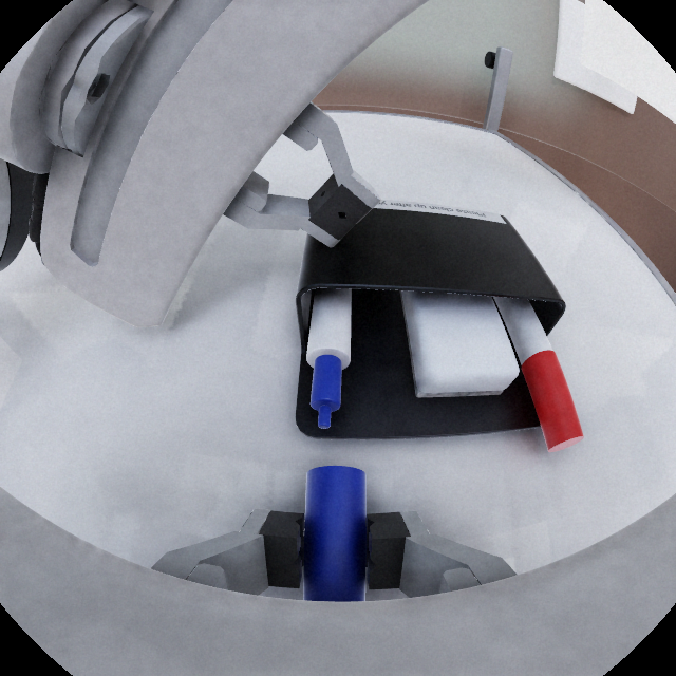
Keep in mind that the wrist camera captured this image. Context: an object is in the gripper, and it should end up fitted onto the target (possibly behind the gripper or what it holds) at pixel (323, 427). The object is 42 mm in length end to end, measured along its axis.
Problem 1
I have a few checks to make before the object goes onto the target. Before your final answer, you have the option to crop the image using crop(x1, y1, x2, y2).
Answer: crop(230, 380, 410, 560)
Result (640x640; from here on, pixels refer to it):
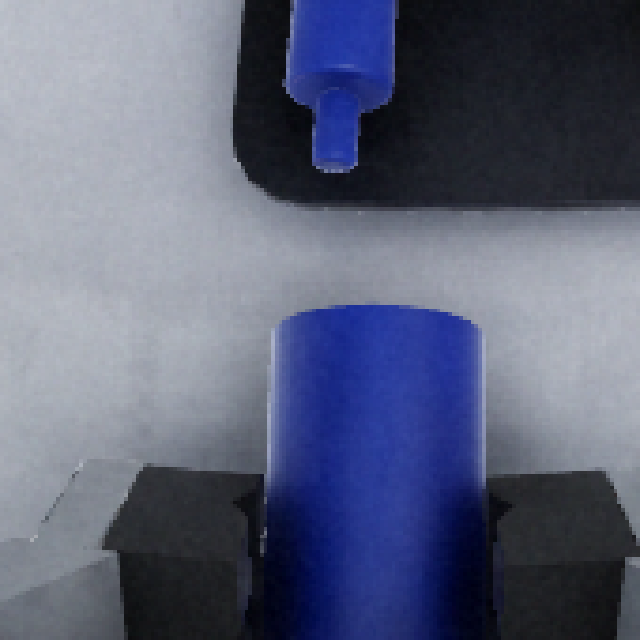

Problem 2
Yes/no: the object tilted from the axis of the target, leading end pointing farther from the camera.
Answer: Yes

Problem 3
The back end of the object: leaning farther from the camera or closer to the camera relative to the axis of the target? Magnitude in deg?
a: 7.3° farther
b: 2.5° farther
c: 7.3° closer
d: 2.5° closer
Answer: c

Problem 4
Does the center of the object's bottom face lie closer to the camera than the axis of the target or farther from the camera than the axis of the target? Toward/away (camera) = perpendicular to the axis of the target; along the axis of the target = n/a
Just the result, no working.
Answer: Closer
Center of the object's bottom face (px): (377, 340)
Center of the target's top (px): (333, 167)
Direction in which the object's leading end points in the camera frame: [0.01, -0.70, 0.71]
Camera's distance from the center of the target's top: 10.5 cm
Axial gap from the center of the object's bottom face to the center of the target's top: 18 mm
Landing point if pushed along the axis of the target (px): (382, 161)
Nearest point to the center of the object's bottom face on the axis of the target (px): (326, 343)
